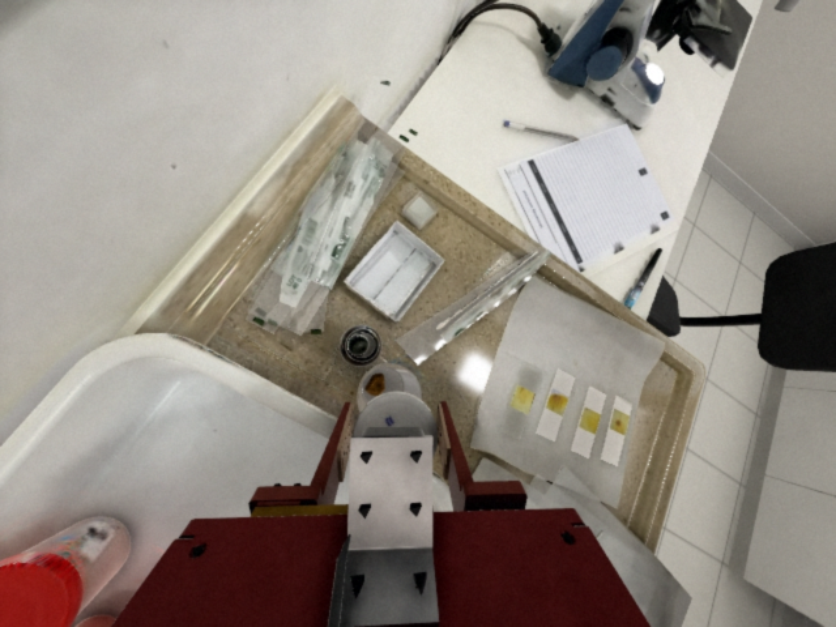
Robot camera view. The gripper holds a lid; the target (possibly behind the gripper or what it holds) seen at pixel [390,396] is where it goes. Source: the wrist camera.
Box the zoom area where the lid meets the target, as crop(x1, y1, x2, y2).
crop(260, 300, 480, 520)
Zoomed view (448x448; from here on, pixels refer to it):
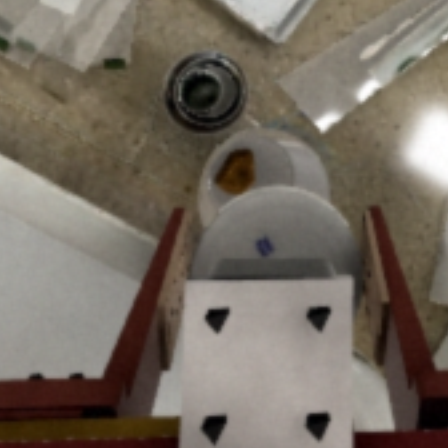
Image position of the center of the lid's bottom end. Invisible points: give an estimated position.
x=277, y=271
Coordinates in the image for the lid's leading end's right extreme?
x=361, y=270
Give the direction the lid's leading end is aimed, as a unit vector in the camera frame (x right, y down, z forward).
[-0.06, 0.12, 0.99]
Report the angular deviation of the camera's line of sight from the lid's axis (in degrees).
16 degrees
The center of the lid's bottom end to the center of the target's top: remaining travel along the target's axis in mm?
Unclear from nearly end-on: about 15 to 38 mm. A side view would settle it.
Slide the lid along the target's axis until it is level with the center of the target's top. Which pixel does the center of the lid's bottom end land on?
x=264, y=248
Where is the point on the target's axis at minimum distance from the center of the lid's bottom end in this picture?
x=278, y=211
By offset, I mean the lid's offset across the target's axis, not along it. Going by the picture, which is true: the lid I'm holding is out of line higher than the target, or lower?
lower
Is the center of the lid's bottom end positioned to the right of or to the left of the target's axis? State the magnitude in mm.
left, 0.2 mm
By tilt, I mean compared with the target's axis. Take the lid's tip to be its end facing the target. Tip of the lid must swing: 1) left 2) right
1
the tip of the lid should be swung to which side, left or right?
left
